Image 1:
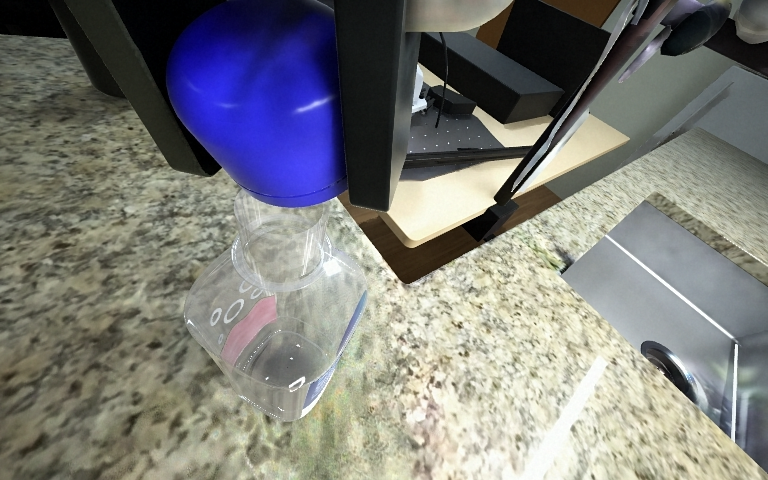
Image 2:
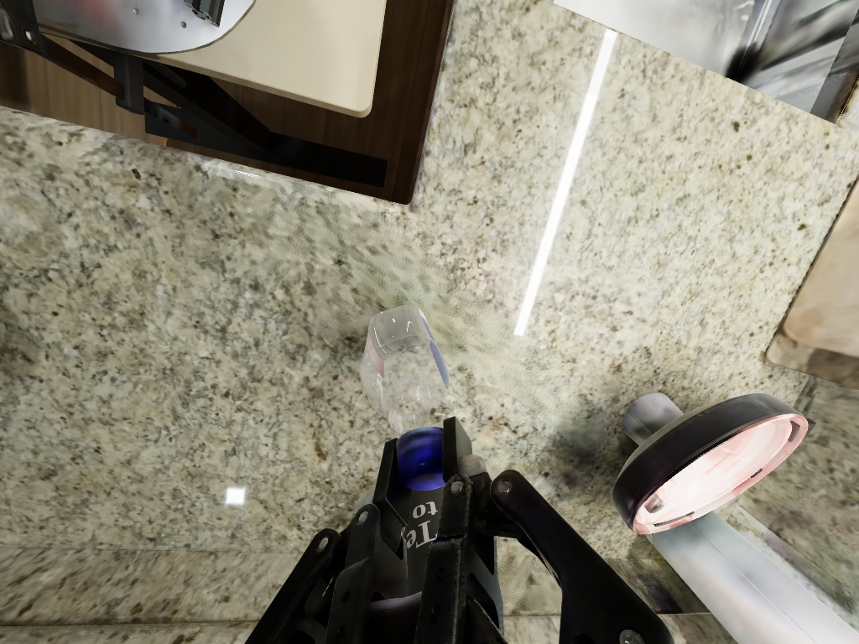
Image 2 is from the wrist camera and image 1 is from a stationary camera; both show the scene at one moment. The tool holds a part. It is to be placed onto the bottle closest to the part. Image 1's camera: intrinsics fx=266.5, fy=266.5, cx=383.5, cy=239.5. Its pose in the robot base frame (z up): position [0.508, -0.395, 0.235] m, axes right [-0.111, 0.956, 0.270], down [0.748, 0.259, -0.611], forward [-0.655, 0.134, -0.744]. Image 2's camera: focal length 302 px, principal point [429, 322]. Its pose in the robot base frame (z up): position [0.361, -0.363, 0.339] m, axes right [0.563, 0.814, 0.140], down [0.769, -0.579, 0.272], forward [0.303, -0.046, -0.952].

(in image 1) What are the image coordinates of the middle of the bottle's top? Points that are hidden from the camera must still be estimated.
[284, 205]

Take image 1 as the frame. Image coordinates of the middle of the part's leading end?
[302, 143]

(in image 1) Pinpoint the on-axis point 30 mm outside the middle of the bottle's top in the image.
[283, 98]

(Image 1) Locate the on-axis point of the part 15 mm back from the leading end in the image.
[272, 78]

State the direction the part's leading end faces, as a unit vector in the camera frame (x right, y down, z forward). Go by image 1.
[0.03, 0.35, 0.94]

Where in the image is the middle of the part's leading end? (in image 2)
[424, 441]

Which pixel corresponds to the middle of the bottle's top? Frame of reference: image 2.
[409, 417]

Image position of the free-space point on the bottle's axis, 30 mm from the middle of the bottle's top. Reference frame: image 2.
[414, 450]

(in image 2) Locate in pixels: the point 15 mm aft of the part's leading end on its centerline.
[428, 469]

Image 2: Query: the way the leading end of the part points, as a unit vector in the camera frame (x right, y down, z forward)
[-0.12, -0.66, 0.74]

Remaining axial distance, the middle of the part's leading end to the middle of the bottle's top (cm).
2.4 cm

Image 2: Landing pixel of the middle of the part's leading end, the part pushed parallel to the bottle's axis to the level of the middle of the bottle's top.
[420, 416]

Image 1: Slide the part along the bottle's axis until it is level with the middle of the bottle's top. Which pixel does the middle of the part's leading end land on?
[299, 218]

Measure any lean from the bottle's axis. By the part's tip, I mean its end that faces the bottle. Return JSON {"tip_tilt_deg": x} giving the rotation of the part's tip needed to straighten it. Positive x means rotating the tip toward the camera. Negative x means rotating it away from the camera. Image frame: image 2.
{"tip_tilt_deg": -25}

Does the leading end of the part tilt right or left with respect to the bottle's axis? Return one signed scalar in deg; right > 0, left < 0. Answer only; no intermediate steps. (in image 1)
20
